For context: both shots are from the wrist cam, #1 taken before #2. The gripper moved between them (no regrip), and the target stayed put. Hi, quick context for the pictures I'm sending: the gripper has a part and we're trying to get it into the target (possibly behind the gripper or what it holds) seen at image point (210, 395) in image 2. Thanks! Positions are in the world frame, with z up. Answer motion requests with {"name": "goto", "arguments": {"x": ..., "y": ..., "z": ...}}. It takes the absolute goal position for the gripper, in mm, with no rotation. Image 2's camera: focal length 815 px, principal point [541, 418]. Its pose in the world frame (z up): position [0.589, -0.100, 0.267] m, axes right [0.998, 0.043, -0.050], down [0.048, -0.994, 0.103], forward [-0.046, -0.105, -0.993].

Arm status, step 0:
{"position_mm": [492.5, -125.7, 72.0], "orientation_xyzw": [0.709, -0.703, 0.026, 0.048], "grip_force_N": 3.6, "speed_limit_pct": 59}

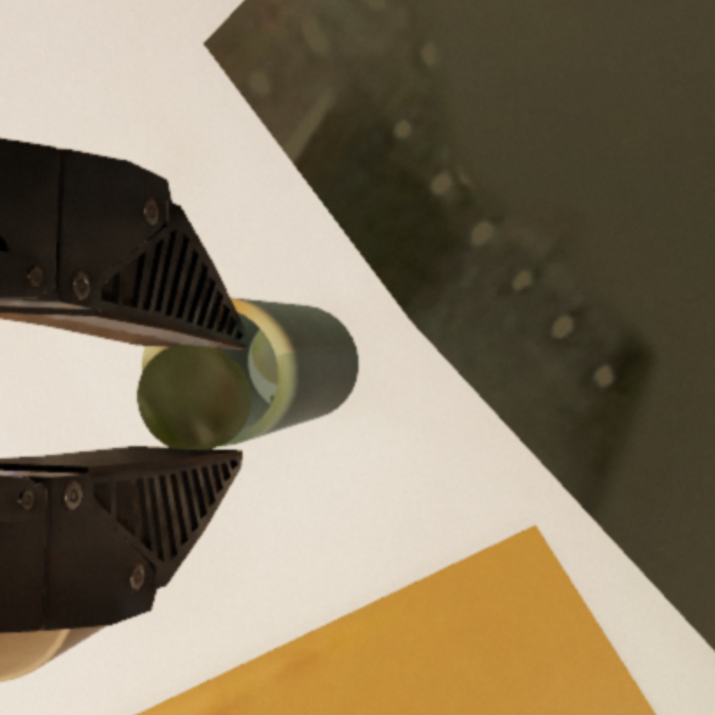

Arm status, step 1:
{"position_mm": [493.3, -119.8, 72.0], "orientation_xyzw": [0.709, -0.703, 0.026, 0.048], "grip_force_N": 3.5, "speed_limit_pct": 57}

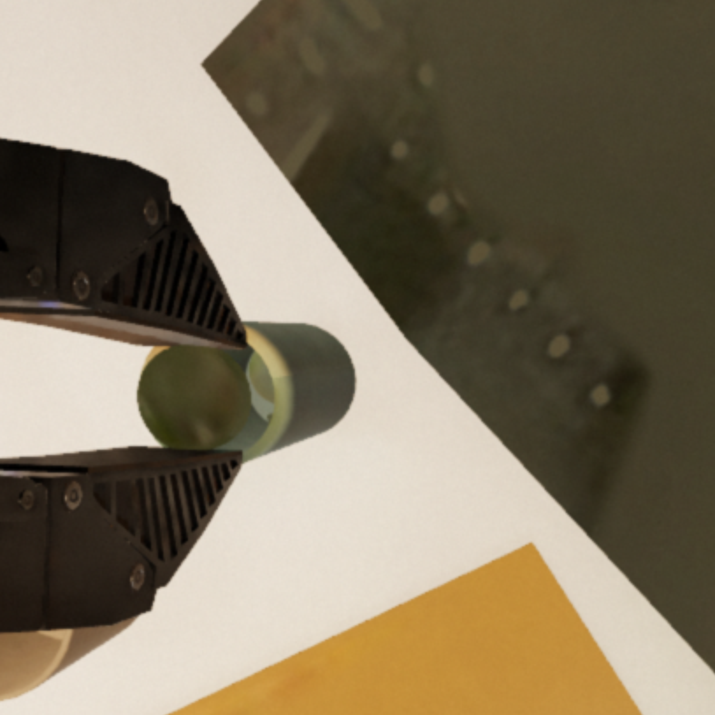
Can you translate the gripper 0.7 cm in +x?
{"name": "goto", "arguments": {"x": 500.3, "y": -119.8, "z": 72.0}}
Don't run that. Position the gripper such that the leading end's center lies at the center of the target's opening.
{"name": "goto", "arguments": {"x": 493.5, "y": -119.8, "z": 67.6}}
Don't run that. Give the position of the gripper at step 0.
[492.5, -125.7, 72.0]
